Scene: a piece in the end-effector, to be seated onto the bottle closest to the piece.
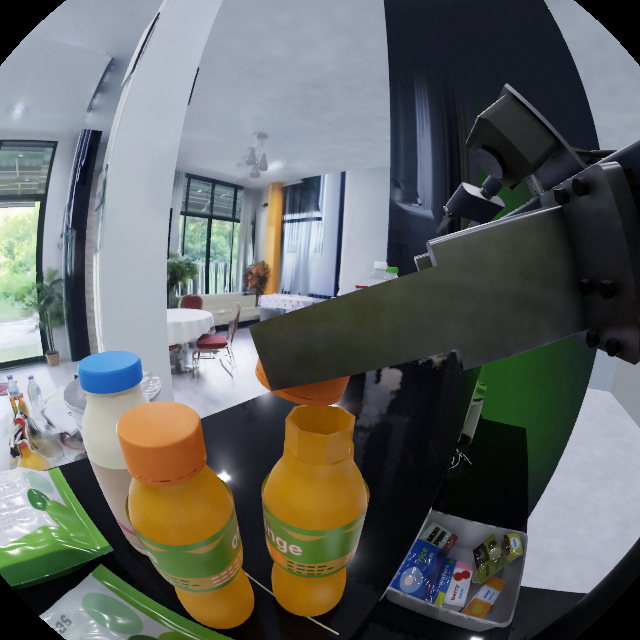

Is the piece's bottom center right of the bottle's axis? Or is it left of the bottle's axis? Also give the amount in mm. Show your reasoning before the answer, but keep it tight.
Bottom at (299, 381), bottle at (321, 417)
Gap along the axis ≈ 15.7 mm
Pushed straight on, it lands at (297, 418)
Its miss has a component of 23.1 px left
Scale that way ≈ 2.64 px/mm
Offset = 23.1 / 2.64 = 8.8 mm
Answer: 8.8 mm left
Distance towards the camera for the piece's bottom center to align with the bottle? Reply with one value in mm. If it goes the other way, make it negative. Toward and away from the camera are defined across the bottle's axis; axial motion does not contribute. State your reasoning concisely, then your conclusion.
Bottom at (299, 381), bottle at (321, 417)
Gap along the axis ≈ 15.7 mm
Pushed straight on, it lands at (297, 418)
Its miss has a component of 2.4 px towards the camera
Scale that way ≈ 1.31 px/mm
Offset = 2.4 / 1.31 = 1.8 mm
Answer: -1.8
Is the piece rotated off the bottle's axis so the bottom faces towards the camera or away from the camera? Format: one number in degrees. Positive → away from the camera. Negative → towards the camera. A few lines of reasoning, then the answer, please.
Bottom at (299, 381)
10 mm back along its center line: (307, 356)
If it were straight, that would be at (300, 354)
The difference has a component of 0.5 px towards the camera
At about 0.88 px/mm, that's 0.5 / 0.88 = 0.6 mm
Its top leans asin(0.6 / 10) = 3° that way, so its bottom points away from the camera
Answer: +3
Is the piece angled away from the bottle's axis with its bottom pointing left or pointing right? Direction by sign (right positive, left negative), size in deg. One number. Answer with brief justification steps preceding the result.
Bottom at (299, 381)
10 mm back along its center line: (307, 356)
If it were straight, that would be at (300, 354)
The difference has a component of 7.0 px right
At about 2.9 px/mm, that's 7.0 / 2.9 = 2.4 mm
Its top leans asin(2.4 / 10) = 14° that way, so its bottom points left
Answer: -14
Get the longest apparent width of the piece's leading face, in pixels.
91
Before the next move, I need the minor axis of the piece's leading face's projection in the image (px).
40
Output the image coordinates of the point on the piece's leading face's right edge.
(342, 393)
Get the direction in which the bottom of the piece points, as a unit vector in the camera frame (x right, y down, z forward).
[-0.30, 0.93, 0.22]
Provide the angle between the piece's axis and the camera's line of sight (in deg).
64
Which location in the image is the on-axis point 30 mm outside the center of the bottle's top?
(326, 342)
